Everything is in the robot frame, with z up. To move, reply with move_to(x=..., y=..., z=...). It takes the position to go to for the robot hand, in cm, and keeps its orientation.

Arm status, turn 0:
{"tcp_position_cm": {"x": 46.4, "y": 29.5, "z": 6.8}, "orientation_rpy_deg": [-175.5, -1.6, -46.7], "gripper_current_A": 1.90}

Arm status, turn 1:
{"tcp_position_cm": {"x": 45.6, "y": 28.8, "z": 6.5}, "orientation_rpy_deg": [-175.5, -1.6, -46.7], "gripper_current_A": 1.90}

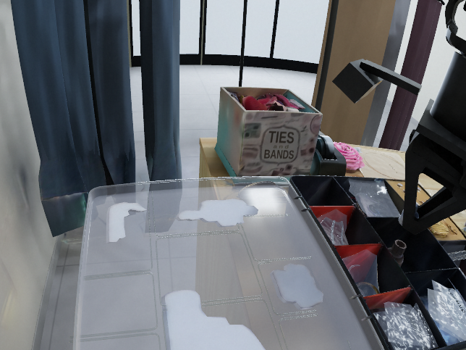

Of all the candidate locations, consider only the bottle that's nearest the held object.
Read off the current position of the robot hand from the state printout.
{"x": 45.6, "y": 28.8, "z": 6.5}

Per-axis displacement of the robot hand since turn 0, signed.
{"x": -0.8, "y": -0.7, "z": -0.3}
